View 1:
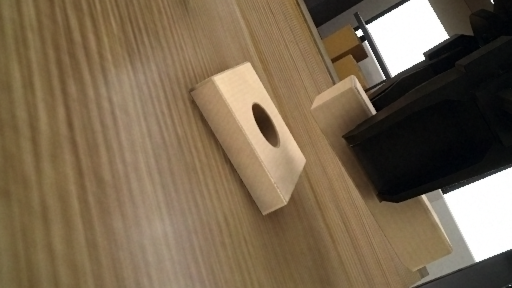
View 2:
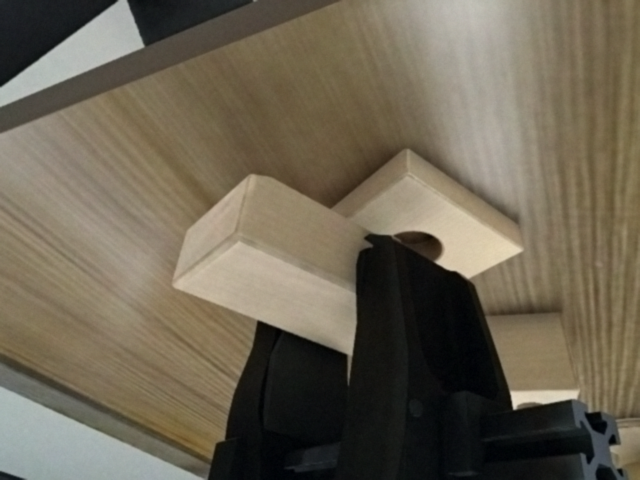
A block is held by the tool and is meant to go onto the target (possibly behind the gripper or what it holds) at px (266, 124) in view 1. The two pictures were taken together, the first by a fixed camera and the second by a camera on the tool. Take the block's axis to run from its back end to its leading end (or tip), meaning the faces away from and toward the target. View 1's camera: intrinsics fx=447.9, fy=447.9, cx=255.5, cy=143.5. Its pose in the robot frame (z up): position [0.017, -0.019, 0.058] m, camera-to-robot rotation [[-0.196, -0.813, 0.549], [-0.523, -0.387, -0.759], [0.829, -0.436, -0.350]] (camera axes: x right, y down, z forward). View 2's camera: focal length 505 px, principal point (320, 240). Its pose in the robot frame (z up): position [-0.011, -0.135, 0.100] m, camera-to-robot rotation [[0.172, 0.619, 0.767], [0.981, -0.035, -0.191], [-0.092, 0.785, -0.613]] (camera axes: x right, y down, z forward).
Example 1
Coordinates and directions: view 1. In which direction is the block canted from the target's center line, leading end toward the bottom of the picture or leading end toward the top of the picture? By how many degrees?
Down, 3.5°

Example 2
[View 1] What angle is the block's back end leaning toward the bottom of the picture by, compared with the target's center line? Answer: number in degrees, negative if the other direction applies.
-3.5

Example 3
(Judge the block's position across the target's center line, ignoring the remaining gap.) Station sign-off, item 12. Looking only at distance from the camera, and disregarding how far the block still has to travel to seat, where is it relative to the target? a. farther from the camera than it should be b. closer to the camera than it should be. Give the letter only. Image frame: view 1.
a

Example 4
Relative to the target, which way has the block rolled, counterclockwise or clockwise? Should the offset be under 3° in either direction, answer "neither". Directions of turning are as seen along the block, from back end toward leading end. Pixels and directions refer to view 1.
neither

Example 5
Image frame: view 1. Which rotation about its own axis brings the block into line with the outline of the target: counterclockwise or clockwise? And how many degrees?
Counterclockwise, 0.7°
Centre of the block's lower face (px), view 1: (357, 181)
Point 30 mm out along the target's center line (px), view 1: (343, 83)
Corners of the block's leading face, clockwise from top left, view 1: (312, 98), (398, 236), (409, 276), (306, 112)
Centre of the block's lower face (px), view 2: (329, 253)
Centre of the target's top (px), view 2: (412, 250)
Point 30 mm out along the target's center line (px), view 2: (414, 344)
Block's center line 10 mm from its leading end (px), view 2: (325, 291)
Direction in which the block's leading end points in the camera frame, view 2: [0.10, -0.84, 0.54]
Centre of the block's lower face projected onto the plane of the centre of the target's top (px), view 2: (335, 195)
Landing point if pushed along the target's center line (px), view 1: (308, 203)

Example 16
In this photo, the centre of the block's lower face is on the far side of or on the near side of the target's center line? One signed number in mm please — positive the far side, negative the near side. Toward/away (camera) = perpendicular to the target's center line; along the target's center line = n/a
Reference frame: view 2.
-22.8
